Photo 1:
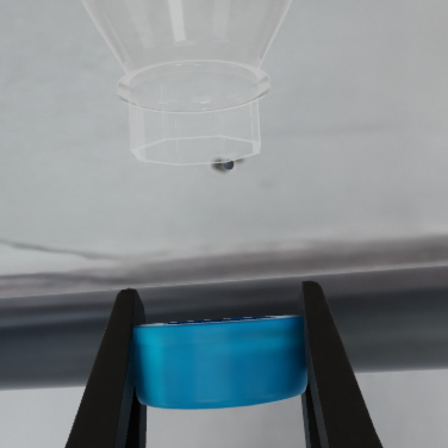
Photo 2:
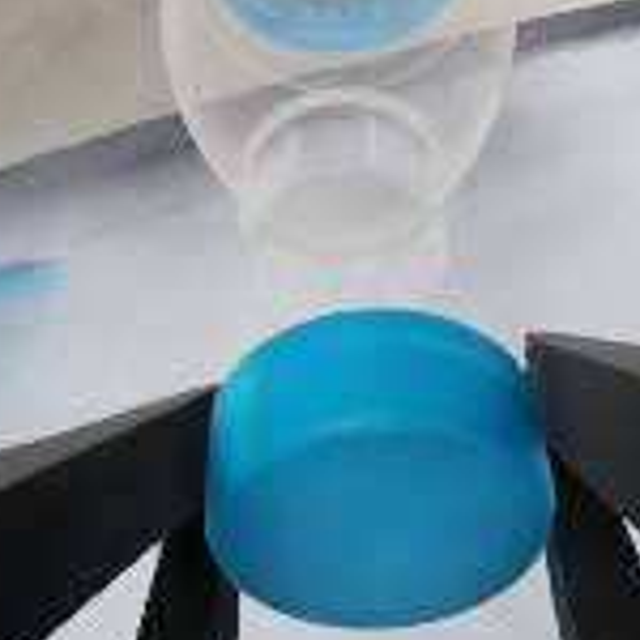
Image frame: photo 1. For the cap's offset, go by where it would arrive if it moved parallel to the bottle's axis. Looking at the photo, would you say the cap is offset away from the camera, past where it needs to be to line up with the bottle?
No

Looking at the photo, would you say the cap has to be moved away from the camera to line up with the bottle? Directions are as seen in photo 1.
Yes

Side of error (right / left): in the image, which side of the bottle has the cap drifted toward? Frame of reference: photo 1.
Right

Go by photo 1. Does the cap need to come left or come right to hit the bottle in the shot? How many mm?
Left, 2.3 mm

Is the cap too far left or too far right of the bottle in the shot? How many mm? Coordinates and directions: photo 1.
Right, 2.3 mm
